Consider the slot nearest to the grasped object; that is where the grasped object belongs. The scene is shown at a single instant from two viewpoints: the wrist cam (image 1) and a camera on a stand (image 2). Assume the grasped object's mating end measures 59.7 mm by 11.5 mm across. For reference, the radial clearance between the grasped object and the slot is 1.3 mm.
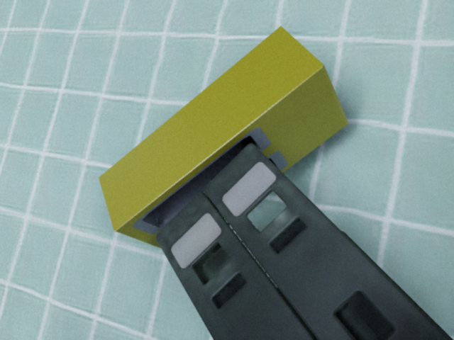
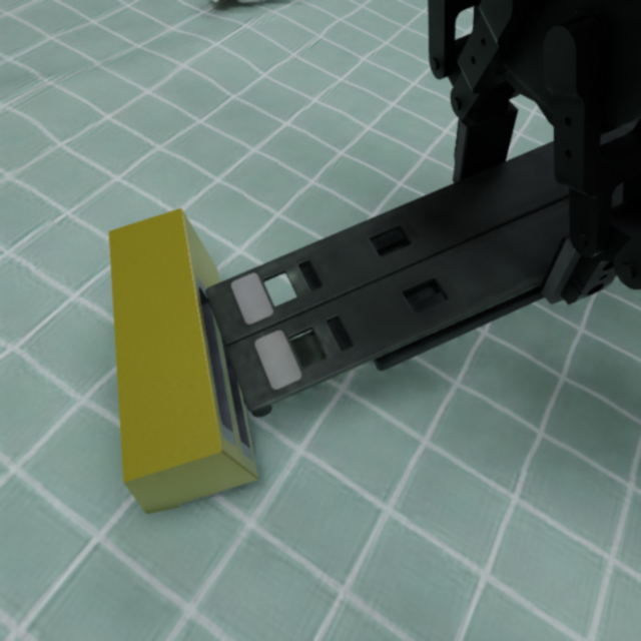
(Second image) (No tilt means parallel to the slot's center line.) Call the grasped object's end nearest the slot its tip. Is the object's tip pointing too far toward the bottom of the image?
Yes

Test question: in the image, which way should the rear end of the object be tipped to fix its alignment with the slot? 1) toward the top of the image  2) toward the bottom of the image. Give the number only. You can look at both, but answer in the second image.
2

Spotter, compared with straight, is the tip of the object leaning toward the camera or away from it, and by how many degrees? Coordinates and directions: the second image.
Toward the camera, 5.2°

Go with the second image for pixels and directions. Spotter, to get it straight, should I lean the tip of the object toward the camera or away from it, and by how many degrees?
Away from the camera, 5.2°

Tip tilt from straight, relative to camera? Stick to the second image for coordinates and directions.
5.2° toward the camera.
